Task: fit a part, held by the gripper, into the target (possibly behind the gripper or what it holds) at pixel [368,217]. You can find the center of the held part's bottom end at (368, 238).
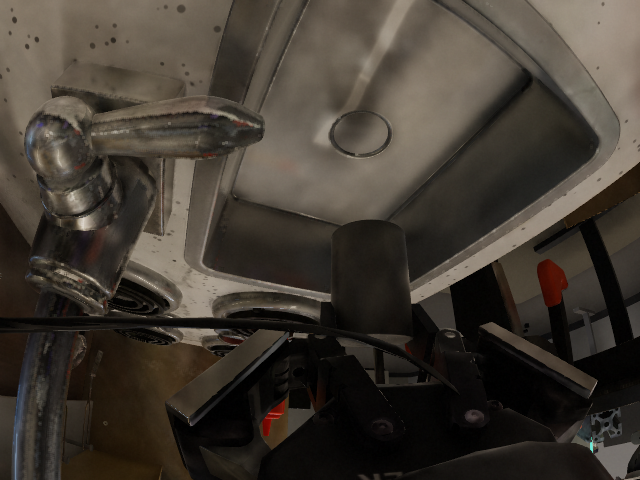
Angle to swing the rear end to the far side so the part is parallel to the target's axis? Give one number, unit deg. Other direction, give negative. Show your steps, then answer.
If it were straight, the part would be seen about 59° from end-on
It's seen about 62° from end-on
Its rear end leans 62 - 59 = 3° to the far side, so its leading end points to the near side
=> -3

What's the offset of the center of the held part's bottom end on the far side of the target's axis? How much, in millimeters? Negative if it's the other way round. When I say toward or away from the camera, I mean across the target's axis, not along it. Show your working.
Leading end at (368, 238), target at (368, 217)
Gap along the axis ≈ 1.7 mm
Pushed straight in, it lands at (368, 236)
Its miss has a component of 18.4 px to the far side
Scale that way ≈ 0.98 px/mm
Offset = 18.4 / 0.98 = 18.8 mm
=> +18.8
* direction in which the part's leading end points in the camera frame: [0.03, -0.88, 0.47]
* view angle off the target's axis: 55°
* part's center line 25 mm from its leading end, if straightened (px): (370, 277)
